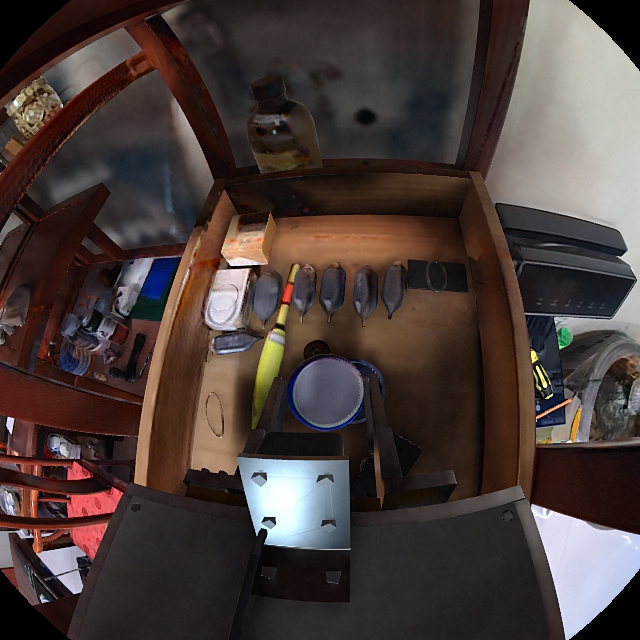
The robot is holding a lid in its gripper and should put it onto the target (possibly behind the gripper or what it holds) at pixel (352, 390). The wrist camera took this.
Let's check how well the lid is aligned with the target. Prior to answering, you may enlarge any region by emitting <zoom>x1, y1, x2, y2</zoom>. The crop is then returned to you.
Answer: <zoom>240, 280, 430, 470</zoom>
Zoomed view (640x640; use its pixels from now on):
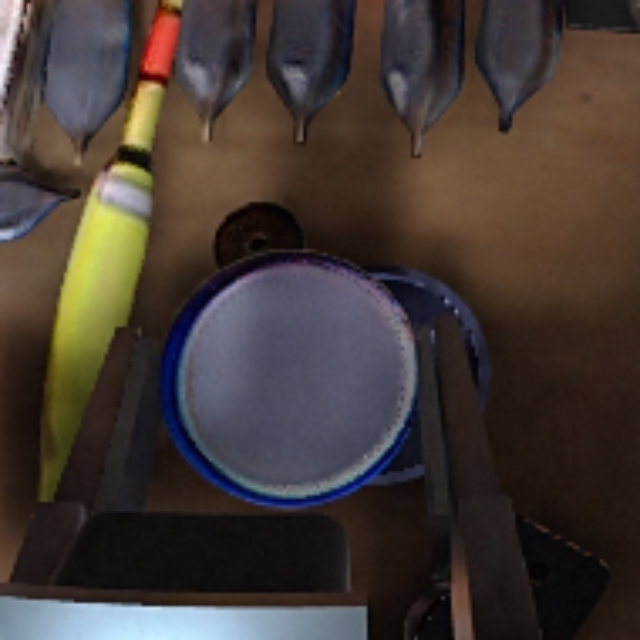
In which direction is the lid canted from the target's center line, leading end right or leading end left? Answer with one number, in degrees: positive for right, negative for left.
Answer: -2
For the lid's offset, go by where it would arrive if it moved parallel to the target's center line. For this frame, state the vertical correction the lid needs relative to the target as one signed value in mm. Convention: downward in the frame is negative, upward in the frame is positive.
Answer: +3.6 mm
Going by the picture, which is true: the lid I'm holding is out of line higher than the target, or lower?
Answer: lower
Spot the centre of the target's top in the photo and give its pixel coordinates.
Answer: (378, 372)
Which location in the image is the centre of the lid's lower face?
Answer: (290, 379)
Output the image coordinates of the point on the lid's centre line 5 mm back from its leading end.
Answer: (287, 373)
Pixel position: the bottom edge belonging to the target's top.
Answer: (380, 485)
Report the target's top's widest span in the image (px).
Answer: 226 px
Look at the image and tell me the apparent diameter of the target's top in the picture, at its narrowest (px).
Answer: 218 px
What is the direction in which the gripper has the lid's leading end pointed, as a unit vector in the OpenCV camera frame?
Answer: [0.11, 0.46, 0.88]
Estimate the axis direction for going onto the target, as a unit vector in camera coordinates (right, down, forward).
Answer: [0.15, 0.38, 0.91]
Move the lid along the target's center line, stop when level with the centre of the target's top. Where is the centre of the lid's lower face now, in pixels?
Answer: (302, 392)
